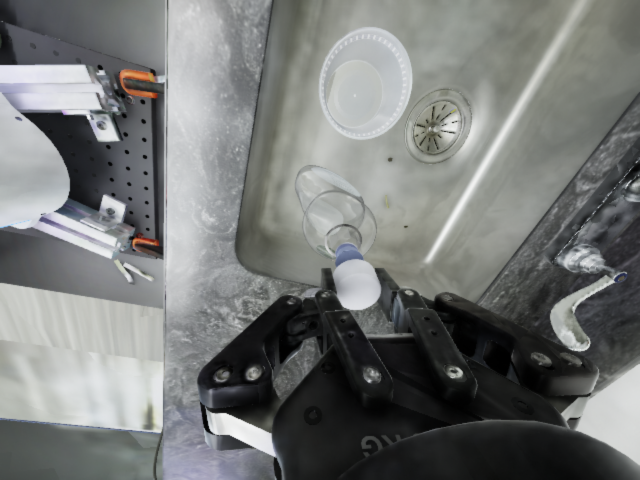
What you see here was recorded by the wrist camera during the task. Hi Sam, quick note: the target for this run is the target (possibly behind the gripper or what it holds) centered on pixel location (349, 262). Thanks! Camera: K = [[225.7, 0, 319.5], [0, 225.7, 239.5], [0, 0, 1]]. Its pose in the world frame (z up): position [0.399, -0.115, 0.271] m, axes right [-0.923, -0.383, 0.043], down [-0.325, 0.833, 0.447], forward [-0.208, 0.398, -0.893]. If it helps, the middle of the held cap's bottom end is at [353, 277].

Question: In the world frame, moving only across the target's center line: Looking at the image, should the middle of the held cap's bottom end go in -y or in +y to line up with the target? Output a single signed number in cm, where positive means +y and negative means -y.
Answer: -0.97
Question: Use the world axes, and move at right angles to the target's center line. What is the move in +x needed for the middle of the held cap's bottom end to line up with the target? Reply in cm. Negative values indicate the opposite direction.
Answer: 0.77
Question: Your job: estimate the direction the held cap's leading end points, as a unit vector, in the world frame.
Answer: [0.01, -0.01, -1.00]
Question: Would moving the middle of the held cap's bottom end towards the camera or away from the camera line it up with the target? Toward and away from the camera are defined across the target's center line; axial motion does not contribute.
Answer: Towards
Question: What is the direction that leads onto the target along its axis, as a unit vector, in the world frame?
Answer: [0.00, 0.00, -1.00]
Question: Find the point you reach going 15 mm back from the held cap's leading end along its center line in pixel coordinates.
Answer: [357, 290]
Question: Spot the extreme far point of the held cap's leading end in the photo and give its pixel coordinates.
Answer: [358, 293]
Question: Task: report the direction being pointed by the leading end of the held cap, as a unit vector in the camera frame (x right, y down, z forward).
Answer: [-0.05, -0.46, 0.89]
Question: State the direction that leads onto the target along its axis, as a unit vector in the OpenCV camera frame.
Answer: [-0.04, -0.45, 0.89]
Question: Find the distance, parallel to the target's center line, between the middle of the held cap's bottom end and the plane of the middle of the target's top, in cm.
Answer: 0.17 cm
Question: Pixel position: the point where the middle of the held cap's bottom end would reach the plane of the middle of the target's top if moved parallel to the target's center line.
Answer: [353, 276]
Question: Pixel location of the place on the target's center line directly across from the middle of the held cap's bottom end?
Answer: [350, 264]
